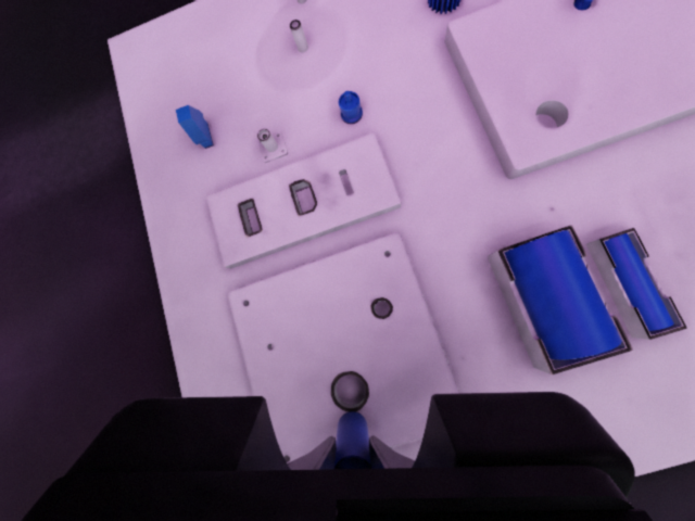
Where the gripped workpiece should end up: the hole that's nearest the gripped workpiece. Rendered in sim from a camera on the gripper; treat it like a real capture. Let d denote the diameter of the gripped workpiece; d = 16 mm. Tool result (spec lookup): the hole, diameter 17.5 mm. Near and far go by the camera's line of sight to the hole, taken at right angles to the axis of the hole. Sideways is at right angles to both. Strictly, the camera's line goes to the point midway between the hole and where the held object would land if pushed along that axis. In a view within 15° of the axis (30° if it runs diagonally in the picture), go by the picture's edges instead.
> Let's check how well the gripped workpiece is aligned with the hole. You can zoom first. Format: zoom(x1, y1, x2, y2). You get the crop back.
zoom(270, 360, 430, 520)
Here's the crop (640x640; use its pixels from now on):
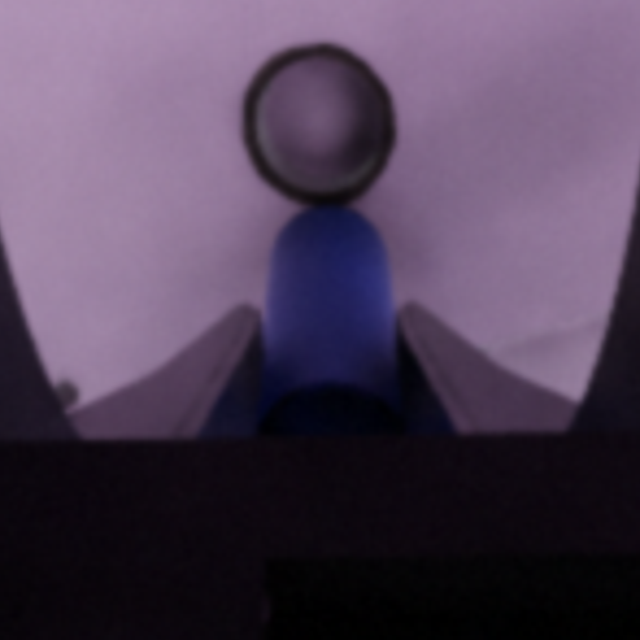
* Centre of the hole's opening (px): [318, 124]
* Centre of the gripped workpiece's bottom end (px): [329, 265]
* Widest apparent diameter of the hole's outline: 136 px
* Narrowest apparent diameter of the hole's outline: 125 px
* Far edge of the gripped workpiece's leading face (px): [303, 322]
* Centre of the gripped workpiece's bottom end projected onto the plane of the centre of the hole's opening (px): [333, 253]
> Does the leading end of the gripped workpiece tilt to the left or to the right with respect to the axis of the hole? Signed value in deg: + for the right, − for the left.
-8.2
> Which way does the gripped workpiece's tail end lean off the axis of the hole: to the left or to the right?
Right
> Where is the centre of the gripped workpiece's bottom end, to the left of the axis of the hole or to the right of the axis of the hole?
Right
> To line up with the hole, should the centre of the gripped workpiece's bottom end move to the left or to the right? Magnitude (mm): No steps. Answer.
9.0 mm left
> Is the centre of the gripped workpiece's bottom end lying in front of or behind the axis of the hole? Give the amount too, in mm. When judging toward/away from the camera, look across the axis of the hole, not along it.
14.2 mm behind
